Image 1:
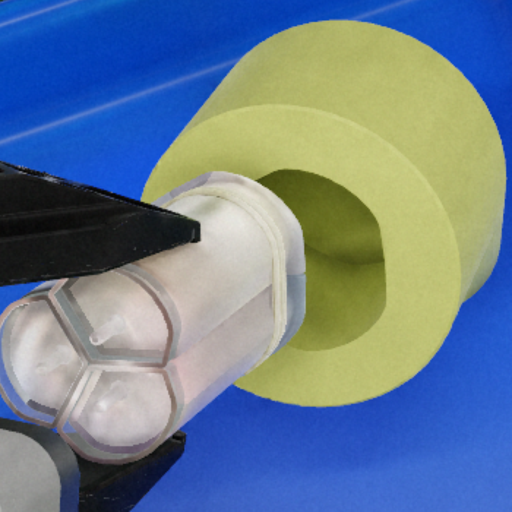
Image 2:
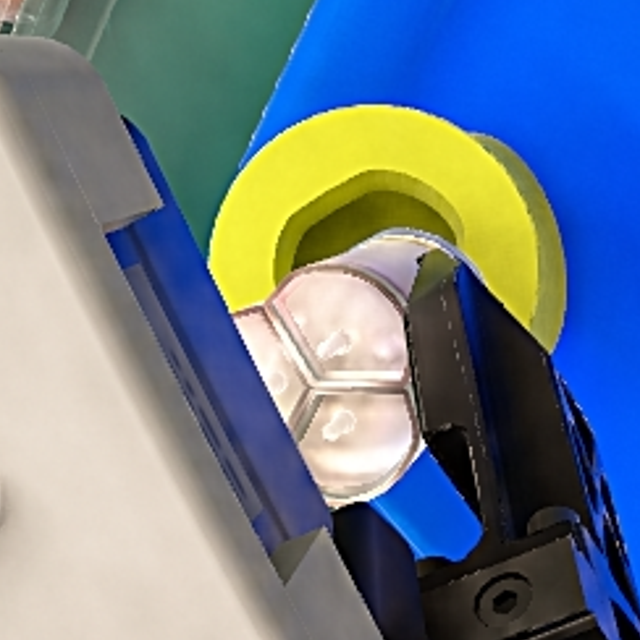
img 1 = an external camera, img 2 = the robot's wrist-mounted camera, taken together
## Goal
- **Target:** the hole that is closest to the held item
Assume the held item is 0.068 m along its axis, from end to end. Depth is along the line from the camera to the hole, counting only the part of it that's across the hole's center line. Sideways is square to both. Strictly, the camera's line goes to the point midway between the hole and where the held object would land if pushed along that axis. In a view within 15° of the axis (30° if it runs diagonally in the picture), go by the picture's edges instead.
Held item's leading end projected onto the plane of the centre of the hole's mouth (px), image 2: x=397, y=329
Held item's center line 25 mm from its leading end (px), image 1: x=172, y=303
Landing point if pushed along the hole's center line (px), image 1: x=231, y=249
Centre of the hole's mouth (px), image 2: x=373, y=268
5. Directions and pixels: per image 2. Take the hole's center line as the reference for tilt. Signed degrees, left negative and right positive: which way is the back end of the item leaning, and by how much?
-10°
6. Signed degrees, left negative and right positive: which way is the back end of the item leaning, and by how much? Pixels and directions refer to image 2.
-10°
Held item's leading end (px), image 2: x=397, y=329
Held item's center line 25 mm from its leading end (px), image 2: x=369, y=348
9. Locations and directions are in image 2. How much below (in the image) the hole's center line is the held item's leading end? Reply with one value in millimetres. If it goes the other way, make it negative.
11.9
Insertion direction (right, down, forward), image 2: [-0.02, -0.03, 1.00]
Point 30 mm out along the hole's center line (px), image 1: x=249, y=335
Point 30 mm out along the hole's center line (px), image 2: x=368, y=260
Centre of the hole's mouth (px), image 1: x=295, y=261
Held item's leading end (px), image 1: x=218, y=269
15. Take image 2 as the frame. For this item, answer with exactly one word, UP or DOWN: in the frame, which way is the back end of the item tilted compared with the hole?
DOWN
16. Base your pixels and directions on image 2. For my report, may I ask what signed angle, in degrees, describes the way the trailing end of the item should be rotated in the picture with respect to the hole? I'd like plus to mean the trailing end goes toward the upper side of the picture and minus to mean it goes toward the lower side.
+7°
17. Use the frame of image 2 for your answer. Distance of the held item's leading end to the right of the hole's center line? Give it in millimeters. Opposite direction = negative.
4.7
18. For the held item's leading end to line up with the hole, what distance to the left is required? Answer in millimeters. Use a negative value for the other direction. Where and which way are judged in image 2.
4.7
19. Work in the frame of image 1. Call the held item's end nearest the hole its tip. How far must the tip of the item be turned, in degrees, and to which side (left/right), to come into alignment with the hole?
8 degrees, left
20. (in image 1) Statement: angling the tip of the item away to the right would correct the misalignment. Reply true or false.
false
